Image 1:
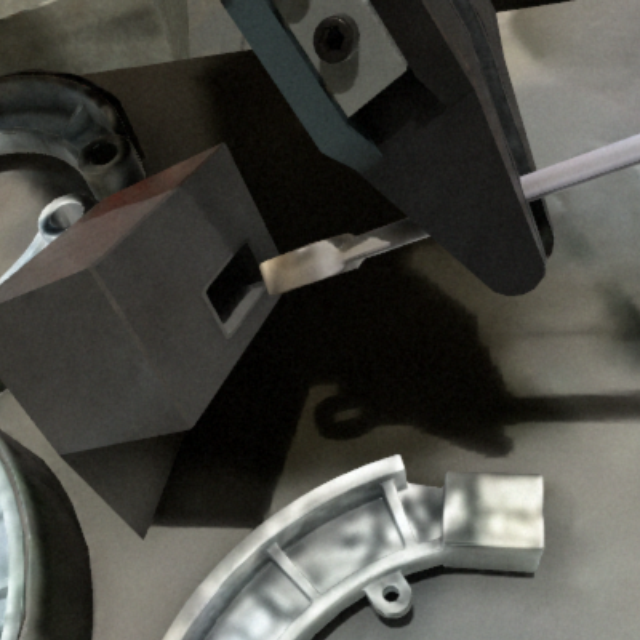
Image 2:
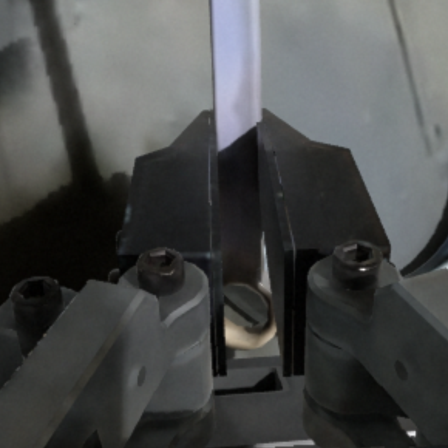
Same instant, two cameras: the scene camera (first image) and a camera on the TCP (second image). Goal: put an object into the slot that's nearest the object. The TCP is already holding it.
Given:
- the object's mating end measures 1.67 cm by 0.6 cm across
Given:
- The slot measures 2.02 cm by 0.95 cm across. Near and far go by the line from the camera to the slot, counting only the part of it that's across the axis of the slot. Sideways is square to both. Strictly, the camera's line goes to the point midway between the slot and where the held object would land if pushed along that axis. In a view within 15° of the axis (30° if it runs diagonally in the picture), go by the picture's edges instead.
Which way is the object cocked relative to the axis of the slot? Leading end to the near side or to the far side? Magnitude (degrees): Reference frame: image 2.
far side, 1°
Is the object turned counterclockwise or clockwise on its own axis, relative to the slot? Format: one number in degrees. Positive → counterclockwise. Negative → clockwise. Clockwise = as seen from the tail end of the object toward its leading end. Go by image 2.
-21
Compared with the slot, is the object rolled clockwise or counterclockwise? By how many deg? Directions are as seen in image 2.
clockwise, 21°
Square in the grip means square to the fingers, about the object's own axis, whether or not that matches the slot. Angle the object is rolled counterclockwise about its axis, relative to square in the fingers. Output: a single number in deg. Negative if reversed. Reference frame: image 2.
-16
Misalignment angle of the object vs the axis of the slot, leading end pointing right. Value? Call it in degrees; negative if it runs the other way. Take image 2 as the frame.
0
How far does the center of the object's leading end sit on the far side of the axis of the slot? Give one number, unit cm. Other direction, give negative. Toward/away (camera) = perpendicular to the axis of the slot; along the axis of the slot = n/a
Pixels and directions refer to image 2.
0.0
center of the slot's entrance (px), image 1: (238, 286)
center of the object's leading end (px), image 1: (270, 279)
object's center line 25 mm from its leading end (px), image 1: (398, 234)
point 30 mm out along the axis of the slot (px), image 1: (383, 239)
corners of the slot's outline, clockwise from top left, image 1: (246, 240), (267, 282), (229, 336), (204, 291)
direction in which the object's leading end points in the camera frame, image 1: [-0.80, 0.14, 0.58]
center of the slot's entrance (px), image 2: (230, 381)
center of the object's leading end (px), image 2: (241, 343)
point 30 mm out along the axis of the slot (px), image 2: (225, 243)
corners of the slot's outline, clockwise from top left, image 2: (179, 373), (275, 366), (284, 390), (182, 398)
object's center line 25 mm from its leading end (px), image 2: (238, 226)
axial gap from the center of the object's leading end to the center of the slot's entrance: 0.9 cm
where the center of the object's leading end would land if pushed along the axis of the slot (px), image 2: (242, 381)
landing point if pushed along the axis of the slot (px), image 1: (232, 291)
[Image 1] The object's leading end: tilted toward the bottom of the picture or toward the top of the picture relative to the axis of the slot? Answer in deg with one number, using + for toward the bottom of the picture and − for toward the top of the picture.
1
